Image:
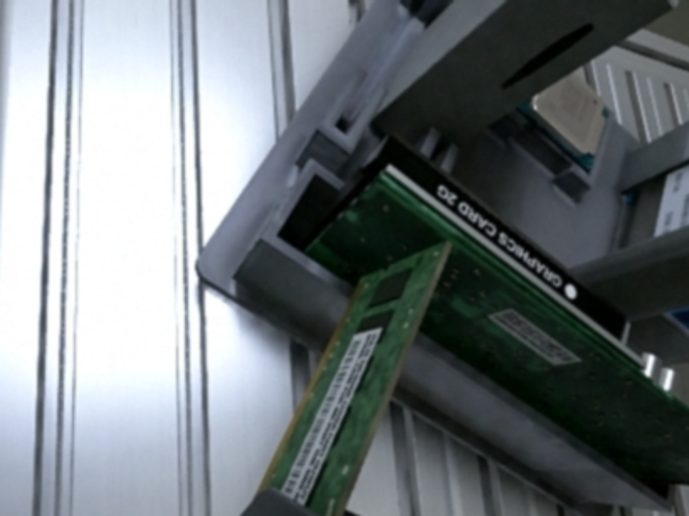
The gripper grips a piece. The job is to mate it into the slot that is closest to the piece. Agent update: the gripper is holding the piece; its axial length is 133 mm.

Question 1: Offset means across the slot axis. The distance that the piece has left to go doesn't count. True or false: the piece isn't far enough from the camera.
True
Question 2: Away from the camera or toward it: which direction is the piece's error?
Toward the camera.
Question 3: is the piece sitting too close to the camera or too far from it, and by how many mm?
too close to the camera, 6 mm
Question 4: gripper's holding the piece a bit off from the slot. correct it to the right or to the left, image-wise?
to the right
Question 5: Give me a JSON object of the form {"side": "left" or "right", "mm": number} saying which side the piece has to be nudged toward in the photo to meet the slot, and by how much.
{"side": "right", "mm": 12}
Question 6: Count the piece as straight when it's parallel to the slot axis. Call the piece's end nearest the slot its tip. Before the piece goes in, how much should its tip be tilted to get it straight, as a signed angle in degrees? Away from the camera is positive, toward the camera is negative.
-2°
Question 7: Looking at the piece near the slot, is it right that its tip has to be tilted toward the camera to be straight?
Yes
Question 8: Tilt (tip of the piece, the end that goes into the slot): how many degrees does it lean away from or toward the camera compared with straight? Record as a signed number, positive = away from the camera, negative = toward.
2°
